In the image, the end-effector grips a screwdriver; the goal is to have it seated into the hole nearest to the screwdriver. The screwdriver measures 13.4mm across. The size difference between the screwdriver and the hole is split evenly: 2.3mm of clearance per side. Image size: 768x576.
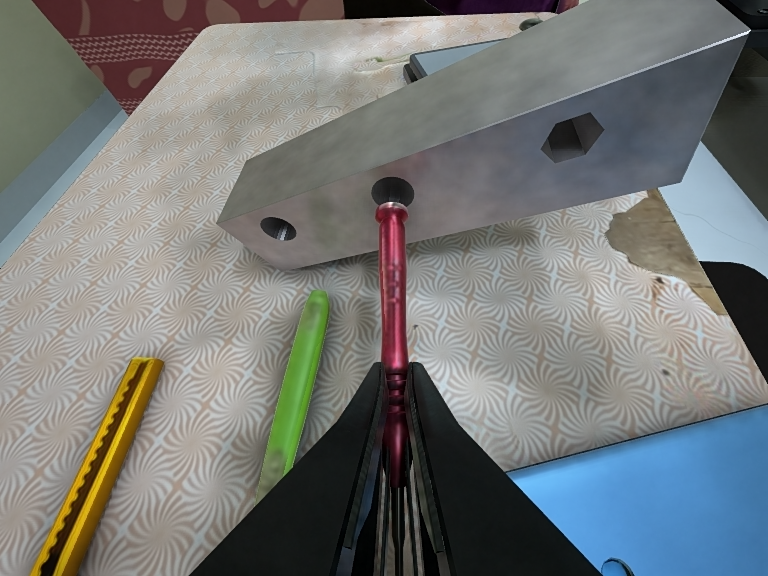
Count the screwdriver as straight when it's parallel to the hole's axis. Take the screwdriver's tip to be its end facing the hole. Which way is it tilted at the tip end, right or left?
left
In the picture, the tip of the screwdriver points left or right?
left
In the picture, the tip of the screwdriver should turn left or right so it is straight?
right
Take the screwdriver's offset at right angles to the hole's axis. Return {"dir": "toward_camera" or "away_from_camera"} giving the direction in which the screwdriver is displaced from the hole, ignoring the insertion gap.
{"dir": "away_from_camera"}
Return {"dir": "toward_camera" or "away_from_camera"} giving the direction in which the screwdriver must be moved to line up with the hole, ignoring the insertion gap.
{"dir": "toward_camera"}
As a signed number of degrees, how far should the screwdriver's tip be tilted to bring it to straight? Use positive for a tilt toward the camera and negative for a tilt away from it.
-6°
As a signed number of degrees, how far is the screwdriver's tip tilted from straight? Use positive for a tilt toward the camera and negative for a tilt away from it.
+6°
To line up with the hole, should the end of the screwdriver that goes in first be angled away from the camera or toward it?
away
